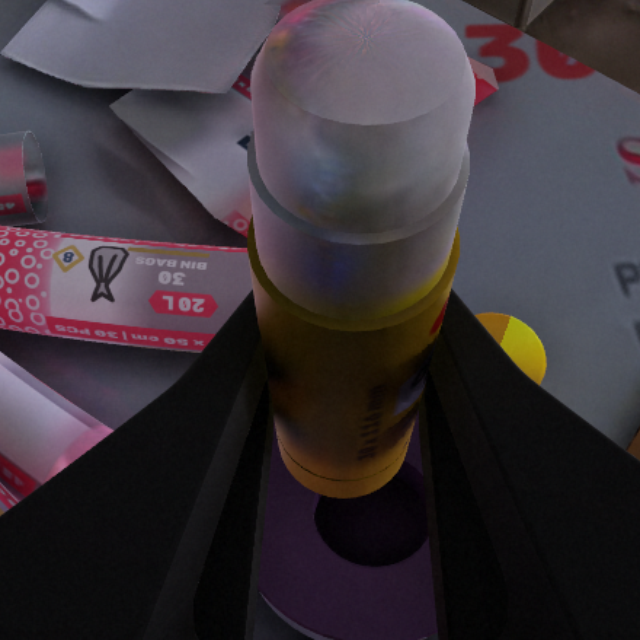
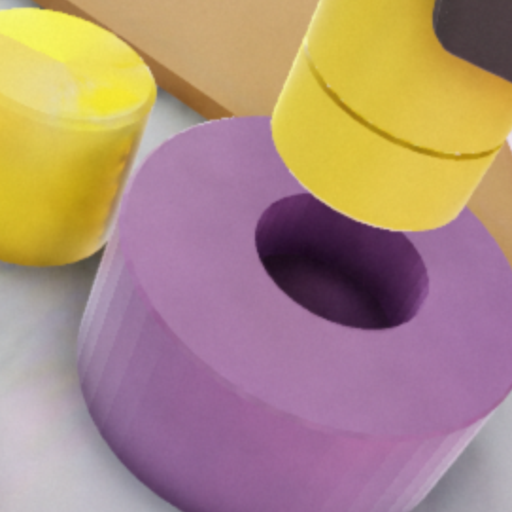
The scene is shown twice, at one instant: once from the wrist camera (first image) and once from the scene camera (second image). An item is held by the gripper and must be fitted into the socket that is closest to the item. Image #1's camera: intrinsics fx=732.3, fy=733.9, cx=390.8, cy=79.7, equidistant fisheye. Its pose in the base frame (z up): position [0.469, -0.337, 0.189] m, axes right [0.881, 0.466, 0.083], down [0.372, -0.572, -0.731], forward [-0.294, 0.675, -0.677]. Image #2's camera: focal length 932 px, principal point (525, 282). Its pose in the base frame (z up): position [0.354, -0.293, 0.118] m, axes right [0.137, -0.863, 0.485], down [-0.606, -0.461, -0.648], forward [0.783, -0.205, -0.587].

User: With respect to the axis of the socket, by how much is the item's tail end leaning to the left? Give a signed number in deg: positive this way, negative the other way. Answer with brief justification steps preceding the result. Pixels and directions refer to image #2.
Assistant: Leading end at (370, 160)
10 mm back along its center line: (403, 96)
If it were straight, that would be at (404, 96)
The difference has a component of 0.7 px to the left
At about 8.92 px/mm, that's 0.7 / 8.92 = 0.1 mm
Its tail end leans asin(0.1 / 10) = 1° that way, so its leading end points to the right
Answer: +1

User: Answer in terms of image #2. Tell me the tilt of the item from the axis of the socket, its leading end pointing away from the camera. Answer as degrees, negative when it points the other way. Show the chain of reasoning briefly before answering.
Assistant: Leading end at (370, 160)
10 mm back along its center line: (403, 96)
If it were straight, that would be at (404, 96)
The difference has a component of 0.8 px nearer to the camera
At about 4.46 px/mm, that's 0.8 / 4.46 = 0.2 mm
Its tail end leans asin(0.2 / 10) = 1° that way, so its leading end points further from the camera
Answer: +1

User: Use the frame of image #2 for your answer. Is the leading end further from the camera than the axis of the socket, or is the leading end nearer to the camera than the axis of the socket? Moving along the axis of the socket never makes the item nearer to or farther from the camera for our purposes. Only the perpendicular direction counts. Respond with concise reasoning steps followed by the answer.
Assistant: Image #2: leading end at (370, 160), socket at (345, 258)
Image #1: leading end at (343, 438), socket at (374, 508)
Let g be the gap along the axis, d the offset away from image #2's camera, and s the offset to the right in image #2
s ≈ -3.3 mm
In image #2 it looks 11.8 mm out along the axis: 0.76 g + 0.65 d + 0.01 s = 11.8
In image #1 it looks -9.3 mm across the axis (right is positive): 0.97 d - 0.26 s = -9.3
Solving: g = 24.5 mm, d = -10.5 mm
Answer: nearer
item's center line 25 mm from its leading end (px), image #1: (345, 387)
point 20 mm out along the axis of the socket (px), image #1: (381, 485)
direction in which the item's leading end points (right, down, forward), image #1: [-0.07, 0.74, 0.67]
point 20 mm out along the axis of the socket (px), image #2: (401, 158)
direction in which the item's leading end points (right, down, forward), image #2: [-0.48, 0.64, 0.60]
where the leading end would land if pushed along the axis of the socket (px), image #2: (300, 291)
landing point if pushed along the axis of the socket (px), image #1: (340, 473)
